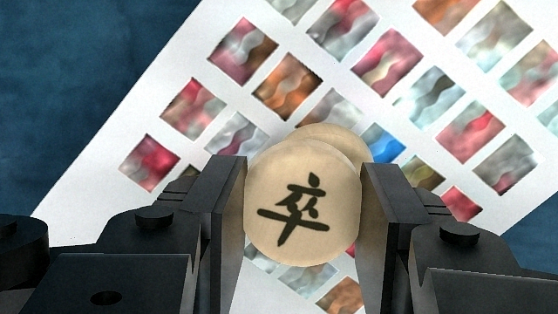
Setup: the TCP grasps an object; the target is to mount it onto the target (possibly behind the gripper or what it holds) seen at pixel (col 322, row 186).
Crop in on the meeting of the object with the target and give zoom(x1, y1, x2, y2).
zoom(180, 0, 460, 280)
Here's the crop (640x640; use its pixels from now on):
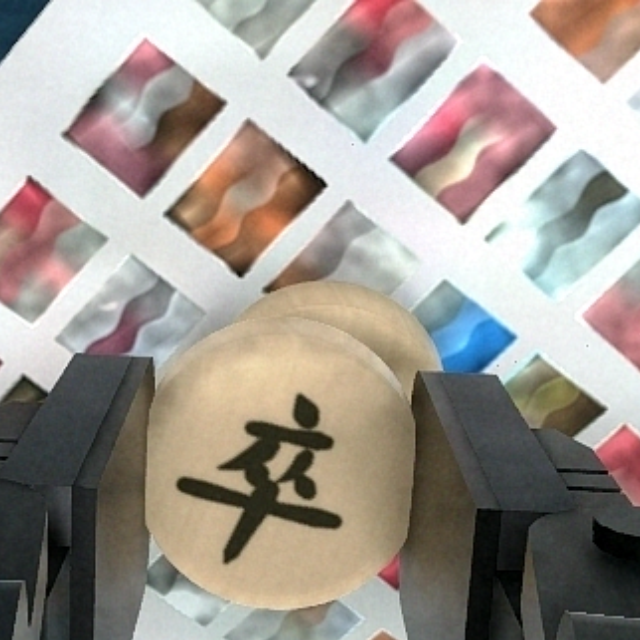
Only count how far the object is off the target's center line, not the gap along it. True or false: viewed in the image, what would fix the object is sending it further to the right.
True
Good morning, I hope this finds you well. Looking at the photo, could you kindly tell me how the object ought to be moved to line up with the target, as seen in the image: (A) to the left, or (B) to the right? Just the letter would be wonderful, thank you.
B
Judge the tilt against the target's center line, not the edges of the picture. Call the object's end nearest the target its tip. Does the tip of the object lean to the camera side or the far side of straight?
It leans to the far side, by 10°.
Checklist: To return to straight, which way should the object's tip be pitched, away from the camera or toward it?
The tip should be pitched 10° toward the camera.
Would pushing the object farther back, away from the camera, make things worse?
No
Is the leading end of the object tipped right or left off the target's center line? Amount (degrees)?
left, 1°
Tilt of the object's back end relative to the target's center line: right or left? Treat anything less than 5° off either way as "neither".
neither
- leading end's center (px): (279, 444)
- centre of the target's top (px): (325, 426)
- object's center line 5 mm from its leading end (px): (279, 463)
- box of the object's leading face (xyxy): [145, 313, 414, 568]
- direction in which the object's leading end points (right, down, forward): [0.04, -0.28, 0.96]
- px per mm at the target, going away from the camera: 8.6
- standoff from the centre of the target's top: 11.4 mm
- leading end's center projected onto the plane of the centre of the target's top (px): (282, 388)
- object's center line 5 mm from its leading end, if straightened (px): (277, 471)
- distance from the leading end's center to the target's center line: 6.1 mm
